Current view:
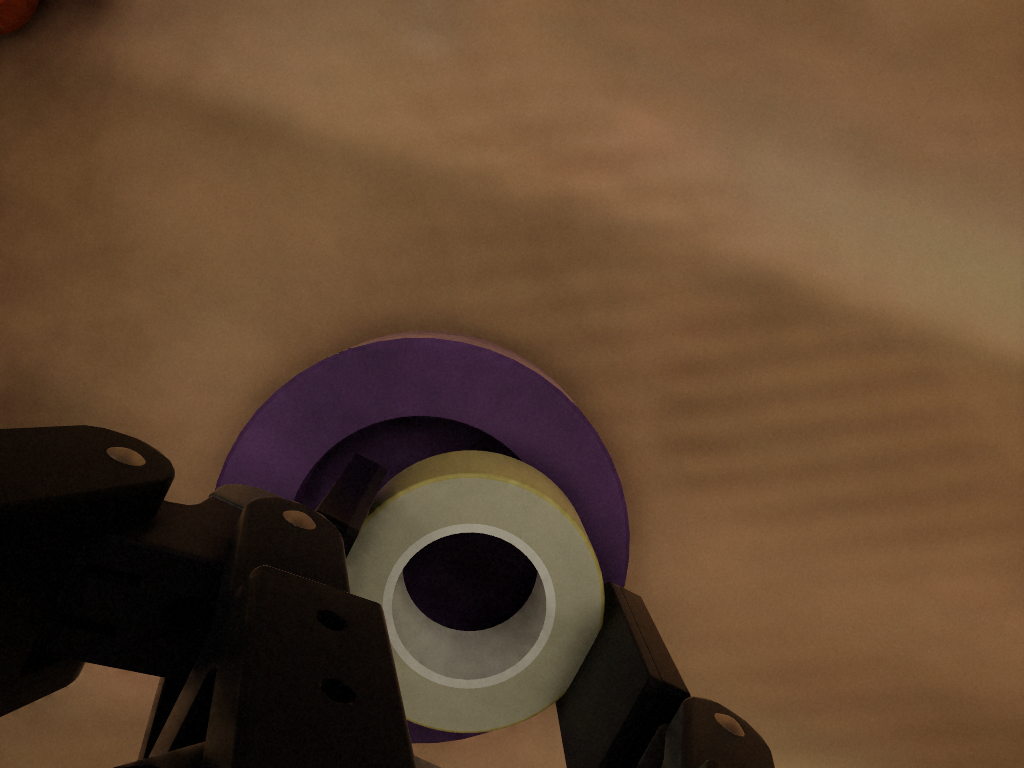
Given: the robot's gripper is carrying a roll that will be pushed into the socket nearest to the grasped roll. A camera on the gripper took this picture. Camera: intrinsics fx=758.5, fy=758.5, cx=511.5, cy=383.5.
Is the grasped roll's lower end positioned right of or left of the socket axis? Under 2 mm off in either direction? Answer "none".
Right

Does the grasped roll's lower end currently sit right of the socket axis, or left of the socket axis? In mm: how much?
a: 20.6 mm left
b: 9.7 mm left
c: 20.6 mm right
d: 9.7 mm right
d

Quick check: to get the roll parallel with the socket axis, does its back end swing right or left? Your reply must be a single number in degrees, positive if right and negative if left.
-1

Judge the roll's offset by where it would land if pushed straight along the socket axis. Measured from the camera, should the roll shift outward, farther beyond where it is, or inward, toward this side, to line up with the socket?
Inward
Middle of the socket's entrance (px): (420, 548)
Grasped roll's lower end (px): (470, 566)
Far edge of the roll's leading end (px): (453, 678)
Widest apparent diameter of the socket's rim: 269 px
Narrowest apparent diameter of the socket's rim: 258 px
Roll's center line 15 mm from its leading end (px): (469, 599)
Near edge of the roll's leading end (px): (487, 450)
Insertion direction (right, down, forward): [-0.04, -0.12, 0.99]
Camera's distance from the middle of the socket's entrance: 14.8 cm
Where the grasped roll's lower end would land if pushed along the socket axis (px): (470, 563)
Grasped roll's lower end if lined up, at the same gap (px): (420, 551)
